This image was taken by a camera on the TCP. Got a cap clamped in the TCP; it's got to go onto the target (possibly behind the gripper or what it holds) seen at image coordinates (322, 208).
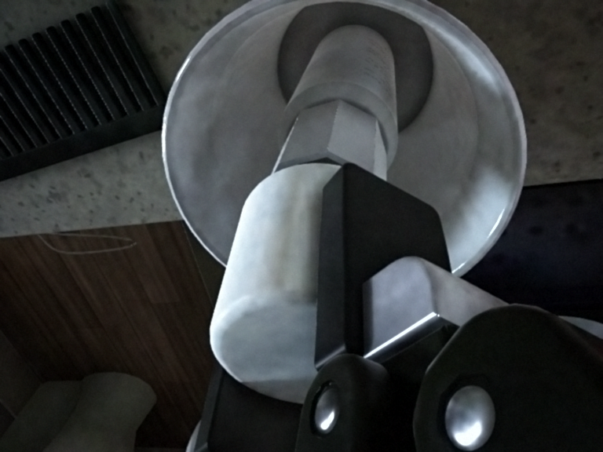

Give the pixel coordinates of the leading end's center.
(320, 224)

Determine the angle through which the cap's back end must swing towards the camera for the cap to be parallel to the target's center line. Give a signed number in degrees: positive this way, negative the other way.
7

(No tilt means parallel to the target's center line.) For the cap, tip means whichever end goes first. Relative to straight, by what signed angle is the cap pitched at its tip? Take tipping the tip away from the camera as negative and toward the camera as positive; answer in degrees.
+7°

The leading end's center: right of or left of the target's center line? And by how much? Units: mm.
0.2 mm right

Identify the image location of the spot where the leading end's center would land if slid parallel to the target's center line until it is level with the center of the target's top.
(322, 211)

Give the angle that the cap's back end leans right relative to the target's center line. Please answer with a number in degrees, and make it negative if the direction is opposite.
4

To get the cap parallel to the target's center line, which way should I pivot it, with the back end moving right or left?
left

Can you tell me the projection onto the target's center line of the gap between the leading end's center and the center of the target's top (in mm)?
5.1

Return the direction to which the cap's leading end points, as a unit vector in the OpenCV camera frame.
[0.10, -0.67, 0.74]

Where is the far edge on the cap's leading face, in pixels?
(309, 274)

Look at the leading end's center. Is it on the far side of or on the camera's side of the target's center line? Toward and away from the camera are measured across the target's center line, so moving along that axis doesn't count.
far side

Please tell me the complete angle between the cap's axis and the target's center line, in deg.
8
